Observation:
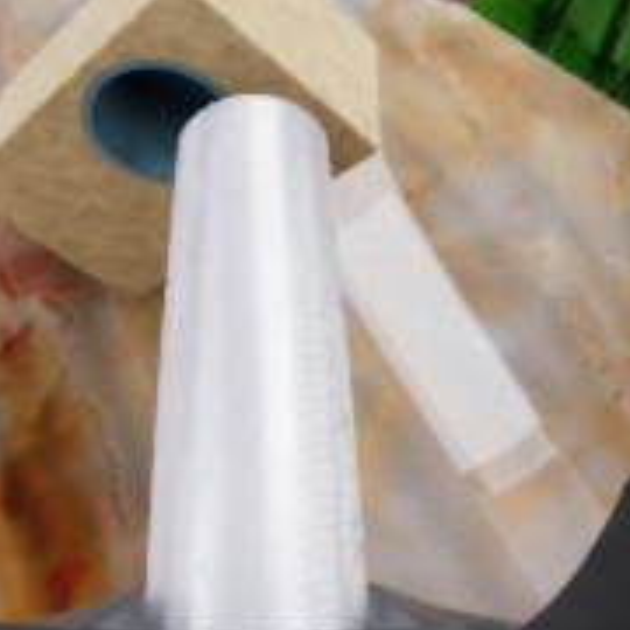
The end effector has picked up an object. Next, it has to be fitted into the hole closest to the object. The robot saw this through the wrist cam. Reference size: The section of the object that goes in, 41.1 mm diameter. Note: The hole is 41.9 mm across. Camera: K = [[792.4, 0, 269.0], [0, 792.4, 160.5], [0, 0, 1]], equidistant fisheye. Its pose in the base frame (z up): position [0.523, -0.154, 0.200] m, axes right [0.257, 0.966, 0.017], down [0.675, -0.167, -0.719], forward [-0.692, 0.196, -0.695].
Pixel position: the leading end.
(253, 149)
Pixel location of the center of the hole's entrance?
(159, 124)
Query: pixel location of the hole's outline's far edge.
(152, 173)
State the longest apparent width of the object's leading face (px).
148
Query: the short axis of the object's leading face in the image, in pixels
106
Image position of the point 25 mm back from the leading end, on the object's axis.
(253, 218)
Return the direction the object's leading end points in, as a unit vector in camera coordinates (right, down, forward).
[-0.02, -0.71, 0.71]
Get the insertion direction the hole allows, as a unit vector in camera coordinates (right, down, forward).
[0.08, -0.69, 0.72]
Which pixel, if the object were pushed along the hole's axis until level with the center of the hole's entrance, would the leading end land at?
(256, 120)
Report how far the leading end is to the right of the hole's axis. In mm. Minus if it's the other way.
27.4
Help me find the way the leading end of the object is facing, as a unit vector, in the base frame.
[-0.97, 0.24, 0.02]
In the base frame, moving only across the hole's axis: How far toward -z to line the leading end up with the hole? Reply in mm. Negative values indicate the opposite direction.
3.9
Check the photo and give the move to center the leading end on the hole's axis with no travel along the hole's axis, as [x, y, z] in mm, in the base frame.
[-9.5, -26.9, -3.9]
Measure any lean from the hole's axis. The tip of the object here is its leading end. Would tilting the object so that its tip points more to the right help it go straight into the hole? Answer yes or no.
yes
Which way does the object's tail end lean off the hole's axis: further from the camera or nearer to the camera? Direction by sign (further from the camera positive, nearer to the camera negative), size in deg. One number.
0
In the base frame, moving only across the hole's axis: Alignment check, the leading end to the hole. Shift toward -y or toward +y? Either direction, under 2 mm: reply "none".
-y
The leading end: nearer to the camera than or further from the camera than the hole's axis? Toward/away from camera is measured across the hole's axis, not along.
nearer
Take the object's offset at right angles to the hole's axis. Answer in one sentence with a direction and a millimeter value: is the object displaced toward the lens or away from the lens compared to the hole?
It is displaced 9.1 mm toward the lens.
